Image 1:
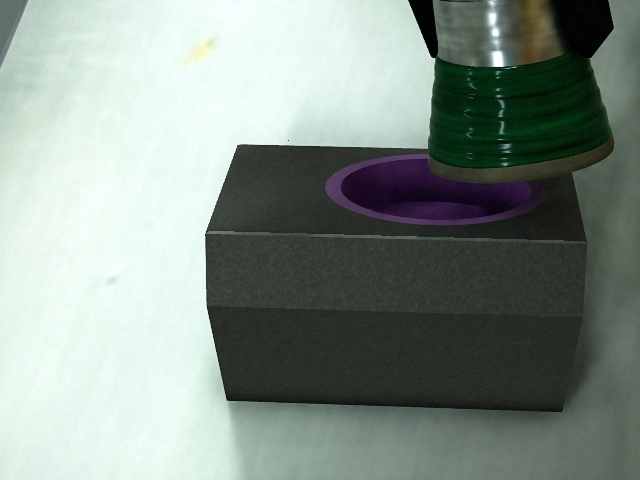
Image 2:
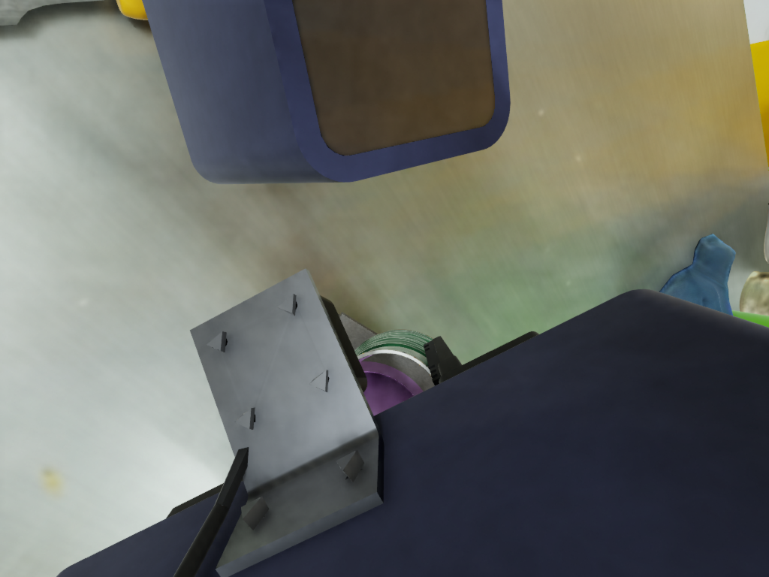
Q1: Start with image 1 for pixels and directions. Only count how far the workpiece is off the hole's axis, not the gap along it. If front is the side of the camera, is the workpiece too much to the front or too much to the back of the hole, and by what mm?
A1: Too much to the front, 3.7 mm.
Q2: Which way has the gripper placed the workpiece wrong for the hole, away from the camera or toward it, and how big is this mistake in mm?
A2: Toward the camera, 3.7 mm.
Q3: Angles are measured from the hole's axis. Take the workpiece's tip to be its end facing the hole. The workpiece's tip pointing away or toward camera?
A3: toward
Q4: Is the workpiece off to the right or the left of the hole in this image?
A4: The right
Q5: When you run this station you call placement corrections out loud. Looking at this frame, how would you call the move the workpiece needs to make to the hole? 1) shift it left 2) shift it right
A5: 1
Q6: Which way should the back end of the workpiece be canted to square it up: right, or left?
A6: It should be canted right.
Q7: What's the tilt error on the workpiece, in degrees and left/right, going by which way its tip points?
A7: 8° right
